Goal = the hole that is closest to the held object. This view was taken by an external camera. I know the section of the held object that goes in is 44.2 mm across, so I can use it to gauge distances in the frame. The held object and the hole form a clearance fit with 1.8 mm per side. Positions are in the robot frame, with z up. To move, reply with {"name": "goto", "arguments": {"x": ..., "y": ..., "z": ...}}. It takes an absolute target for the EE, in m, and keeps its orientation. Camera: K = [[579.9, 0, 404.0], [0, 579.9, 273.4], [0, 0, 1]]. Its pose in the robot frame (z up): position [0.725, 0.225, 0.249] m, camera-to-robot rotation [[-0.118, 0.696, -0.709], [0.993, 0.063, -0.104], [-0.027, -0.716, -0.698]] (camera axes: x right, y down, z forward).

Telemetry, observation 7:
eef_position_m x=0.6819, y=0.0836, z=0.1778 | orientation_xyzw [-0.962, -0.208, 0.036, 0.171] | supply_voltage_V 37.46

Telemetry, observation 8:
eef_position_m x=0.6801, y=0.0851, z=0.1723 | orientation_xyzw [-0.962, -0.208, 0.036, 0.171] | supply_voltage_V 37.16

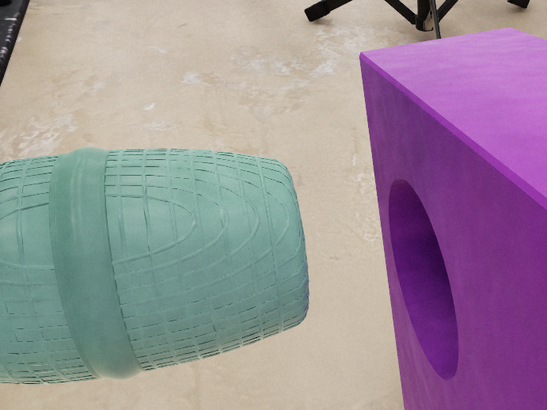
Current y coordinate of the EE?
0.0851 m
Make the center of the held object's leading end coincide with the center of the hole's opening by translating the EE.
{"name": "goto", "arguments": {"x": 0.6771, "y": 0.1109, "z": 0.1599}}
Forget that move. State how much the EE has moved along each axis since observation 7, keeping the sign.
x=-0.0018, y=0.0015, z=-0.0055
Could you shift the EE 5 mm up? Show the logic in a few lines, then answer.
Now at x=0.6801, y=0.0851, z=0.1723
Move by x=0.0000, y=0.0000, z=0.0050
x: 0.6801 + 0.0000 = 0.6801
y: 0.0851 + 0.0000 = 0.0851
z: 0.1723 + 0.0050 = 0.1773
So: {"name": "goto", "arguments": {"x": 0.6801, "y": 0.0851, "z": 0.1773}}
